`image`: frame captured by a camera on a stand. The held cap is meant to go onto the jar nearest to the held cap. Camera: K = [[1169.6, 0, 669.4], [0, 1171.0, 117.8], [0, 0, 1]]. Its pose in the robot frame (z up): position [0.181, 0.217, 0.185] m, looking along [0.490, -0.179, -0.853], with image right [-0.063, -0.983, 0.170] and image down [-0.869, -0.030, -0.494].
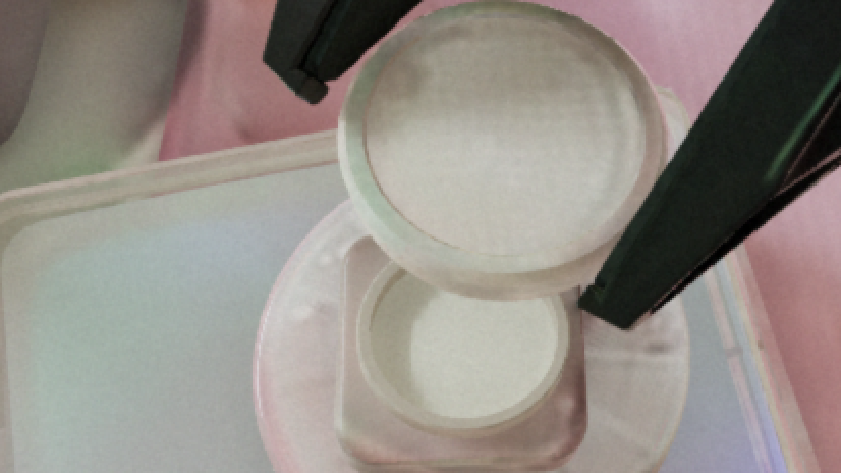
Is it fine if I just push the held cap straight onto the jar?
No. Swing the held cap's top 3° right and 4° away from the camera, pivoting on its leading end. Move the held cap 3 mm left and 5 mm towards the camera. Then push it straight on.
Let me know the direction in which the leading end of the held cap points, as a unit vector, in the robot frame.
[0.07, -0.06, -1.00]
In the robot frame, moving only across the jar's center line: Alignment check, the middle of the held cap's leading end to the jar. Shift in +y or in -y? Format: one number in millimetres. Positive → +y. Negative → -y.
+3
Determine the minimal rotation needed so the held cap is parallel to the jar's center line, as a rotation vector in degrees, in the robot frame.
[4, 4, 0]
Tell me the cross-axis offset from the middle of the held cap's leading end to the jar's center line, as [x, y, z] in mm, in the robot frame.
[-5.2, 3.3, 0.0]
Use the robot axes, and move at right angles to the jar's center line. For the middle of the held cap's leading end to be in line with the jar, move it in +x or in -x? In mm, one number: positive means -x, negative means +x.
+5
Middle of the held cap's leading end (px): [506, 156]
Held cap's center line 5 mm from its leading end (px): [505, 134]
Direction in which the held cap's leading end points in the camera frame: [-0.11, 0.43, 0.89]
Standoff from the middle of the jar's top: 36 mm
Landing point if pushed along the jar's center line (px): [491, 290]
